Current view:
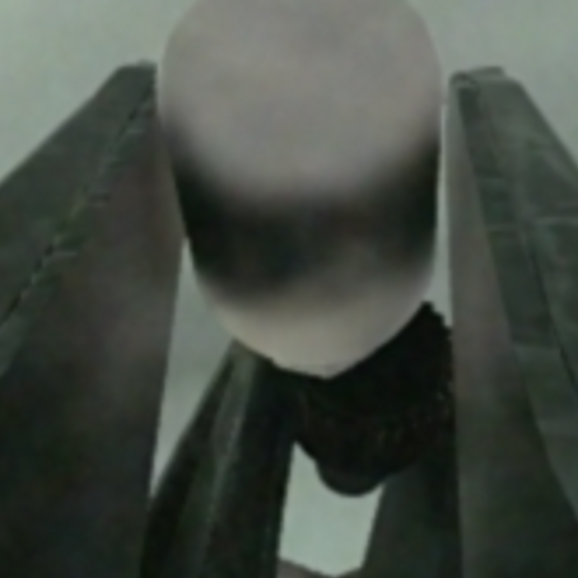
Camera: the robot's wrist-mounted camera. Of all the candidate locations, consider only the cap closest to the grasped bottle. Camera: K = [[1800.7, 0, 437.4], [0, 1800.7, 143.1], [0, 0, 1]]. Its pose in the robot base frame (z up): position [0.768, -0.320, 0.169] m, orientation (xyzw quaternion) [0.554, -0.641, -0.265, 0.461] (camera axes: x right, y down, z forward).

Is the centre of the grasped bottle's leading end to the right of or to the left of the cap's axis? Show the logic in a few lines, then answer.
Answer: Leading end at [320, 315], cap at [373, 349]
Gap along the axis ≈ 3.7 mm
Pushed straight in, it lands at [317, 336]
Its miss has a component of 57.6 px to the left
Scale that way ≈ 11.07 px/mm
Offset = 57.6 / 11.07 = 5.2 mm
Final answer: Left
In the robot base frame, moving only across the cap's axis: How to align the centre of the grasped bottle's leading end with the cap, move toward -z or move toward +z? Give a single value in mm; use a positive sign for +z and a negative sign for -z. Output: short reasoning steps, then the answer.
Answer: Move to the right ≈ 5.2 mm, along [-0.07, -0.91, 0.42]
Move away from the viewer ≈ -0.4 mm, along [-0.16, -0.41, -0.90]
z: 5.2 × 0.42 + -0.4 × -0.9 = 2.5 mm
Final answer: 2.5
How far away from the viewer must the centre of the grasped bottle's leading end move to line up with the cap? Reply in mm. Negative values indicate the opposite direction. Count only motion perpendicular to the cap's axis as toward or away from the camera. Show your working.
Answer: Leading end at [320, 315], cap at [373, 349]
Gap along the axis ≈ 3.7 mm
Pushed straight in, it lands at [317, 336]
Its miss has a component of 4.0 px away from the viewer
Scale that way ≈ 9.64 px/mm
Offset = 4.0 / 9.64 = 0.4 mm
Final answer: -0.4
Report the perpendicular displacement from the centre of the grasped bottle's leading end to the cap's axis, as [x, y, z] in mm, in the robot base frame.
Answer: [-0.3, -4.5, 2.6]
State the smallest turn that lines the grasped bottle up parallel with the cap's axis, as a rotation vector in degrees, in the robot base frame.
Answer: [0, 4, -8]
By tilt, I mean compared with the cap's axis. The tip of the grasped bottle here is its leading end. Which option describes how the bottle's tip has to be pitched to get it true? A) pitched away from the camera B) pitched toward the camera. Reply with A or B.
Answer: B
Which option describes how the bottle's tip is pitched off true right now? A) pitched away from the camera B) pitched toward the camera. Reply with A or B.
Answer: A
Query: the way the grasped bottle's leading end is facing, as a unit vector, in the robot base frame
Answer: [-1.00, 0.00, 0.04]
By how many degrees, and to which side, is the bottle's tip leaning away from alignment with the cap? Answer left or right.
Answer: 5 degrees, right
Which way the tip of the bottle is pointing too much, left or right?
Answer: It points too much to the right.
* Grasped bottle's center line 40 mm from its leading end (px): [300, 75]
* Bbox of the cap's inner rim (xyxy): [299, 286, 446, 415]
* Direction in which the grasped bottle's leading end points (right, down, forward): [-0.02, 0.50, 0.87]
